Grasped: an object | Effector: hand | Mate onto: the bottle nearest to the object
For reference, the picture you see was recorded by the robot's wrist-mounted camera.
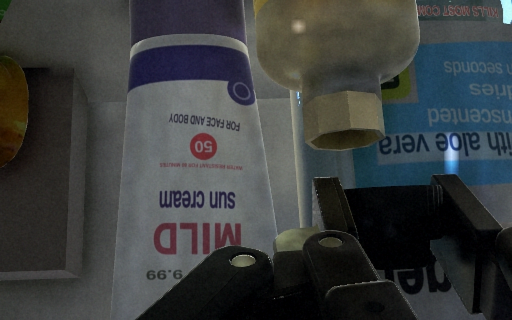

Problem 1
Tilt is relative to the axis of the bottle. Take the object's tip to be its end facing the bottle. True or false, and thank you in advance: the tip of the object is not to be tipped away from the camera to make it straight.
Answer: False

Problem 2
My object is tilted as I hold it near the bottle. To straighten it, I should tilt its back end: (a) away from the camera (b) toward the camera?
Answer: b

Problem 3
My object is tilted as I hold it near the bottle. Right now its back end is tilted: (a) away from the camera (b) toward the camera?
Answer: a

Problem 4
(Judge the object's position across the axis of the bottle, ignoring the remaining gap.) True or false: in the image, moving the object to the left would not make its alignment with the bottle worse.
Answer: True

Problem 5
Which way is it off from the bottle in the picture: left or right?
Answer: Right

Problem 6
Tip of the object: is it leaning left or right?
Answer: Right.
